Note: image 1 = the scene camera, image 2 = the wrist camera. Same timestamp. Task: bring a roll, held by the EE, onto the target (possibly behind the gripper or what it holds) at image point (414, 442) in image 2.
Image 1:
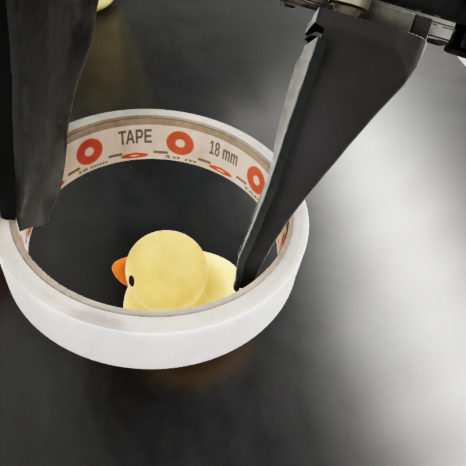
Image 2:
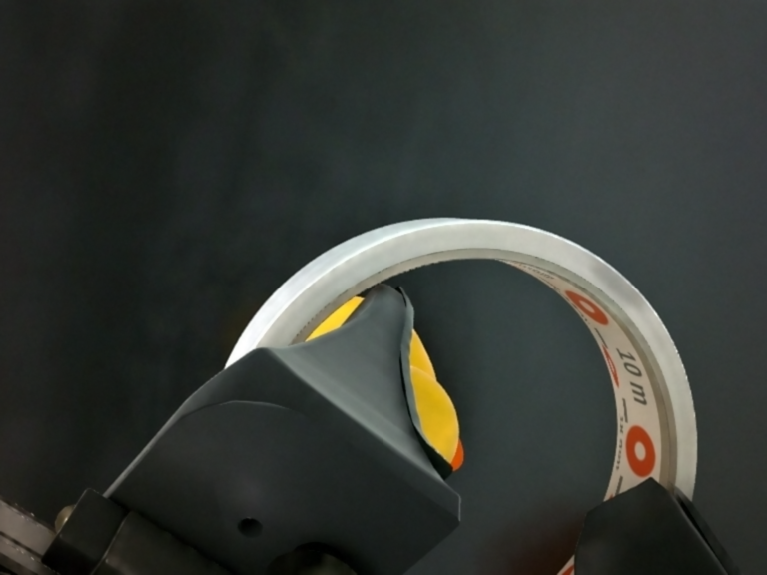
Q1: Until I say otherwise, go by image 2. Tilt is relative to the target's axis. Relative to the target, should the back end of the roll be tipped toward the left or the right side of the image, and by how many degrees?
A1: Toward the right side, 2 degrees
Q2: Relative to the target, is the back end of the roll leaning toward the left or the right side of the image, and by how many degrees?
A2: Toward the left side, 2 degrees
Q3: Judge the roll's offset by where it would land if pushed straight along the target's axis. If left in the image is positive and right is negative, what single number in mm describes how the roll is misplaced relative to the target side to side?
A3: -3.5 mm
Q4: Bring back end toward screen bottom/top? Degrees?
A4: Toward screen top, 3°
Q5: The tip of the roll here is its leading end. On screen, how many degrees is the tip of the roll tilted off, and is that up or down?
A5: 3°, up
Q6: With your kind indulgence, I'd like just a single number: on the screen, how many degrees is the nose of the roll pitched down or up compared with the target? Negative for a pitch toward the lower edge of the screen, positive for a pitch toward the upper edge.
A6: +3°
